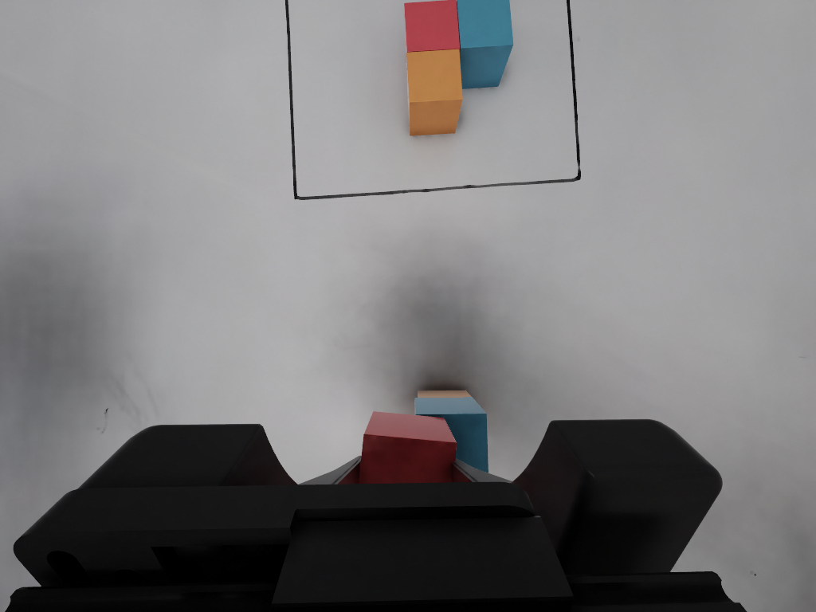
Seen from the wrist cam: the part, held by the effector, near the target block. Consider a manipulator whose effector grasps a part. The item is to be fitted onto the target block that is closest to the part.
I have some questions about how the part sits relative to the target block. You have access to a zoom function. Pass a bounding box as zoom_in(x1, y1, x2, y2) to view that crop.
zoom_in(300, 360, 540, 600)
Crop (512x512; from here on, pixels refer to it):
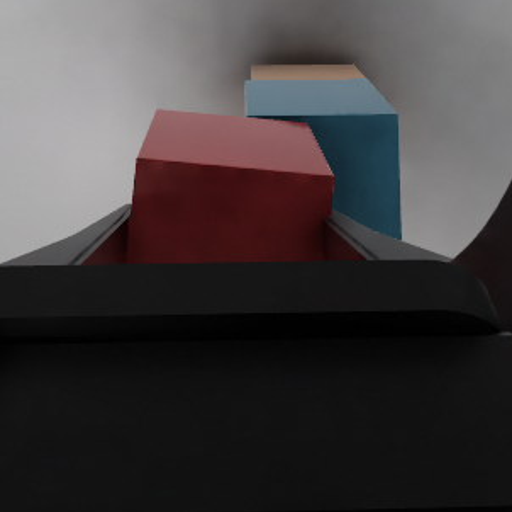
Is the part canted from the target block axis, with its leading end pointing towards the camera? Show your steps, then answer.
If it were straight, the part would be seen about 22° from end-on
It's seen about 20° from end-on
Its back end leans 22 - 20 = 2° towards the camera, so its leading end points away from the camera
=> no
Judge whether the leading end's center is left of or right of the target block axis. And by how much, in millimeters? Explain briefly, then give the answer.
Leading end at (224, 195), target block at (324, 193)
Gap along the axis ≈ 1.8 mm
Pushed straight on, it lands at (224, 192)
Its miss has a component of 98.1 px left
Scale that way ≈ 3.83 px/mm
Offset = 98.1 / 3.83 = 25.6 mm
=> 25.6 mm left
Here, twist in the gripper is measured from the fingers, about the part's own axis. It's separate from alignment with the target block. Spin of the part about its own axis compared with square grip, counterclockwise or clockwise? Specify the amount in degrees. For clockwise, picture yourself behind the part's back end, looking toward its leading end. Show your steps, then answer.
Across its leading end, its midline runs from (147, 188) to (301, 202)
Square in the fingers, that would run from (147, 196) to (301, 194)
So it's rolled about 6° clockwise
=> 6° clockwise
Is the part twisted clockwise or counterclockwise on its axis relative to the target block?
clockwise
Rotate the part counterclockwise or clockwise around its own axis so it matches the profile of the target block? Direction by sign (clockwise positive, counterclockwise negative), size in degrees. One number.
-6
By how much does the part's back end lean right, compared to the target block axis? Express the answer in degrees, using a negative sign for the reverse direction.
2
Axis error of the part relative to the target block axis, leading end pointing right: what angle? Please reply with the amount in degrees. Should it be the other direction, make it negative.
-2
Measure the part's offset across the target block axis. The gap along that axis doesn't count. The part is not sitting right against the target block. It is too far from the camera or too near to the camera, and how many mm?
Too near to the camera, by 3.5 mm.
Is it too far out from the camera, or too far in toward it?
Too far in toward the camera, 3.5 mm.
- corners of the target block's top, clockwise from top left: (245, 115), (398, 113), (404, 273), (248, 274)
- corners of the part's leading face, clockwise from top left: (156, 108), (307, 122), (294, 283), (139, 269)
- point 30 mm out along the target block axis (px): (342, 251)
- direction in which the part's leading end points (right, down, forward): [-0.02, 0.10, 0.99]
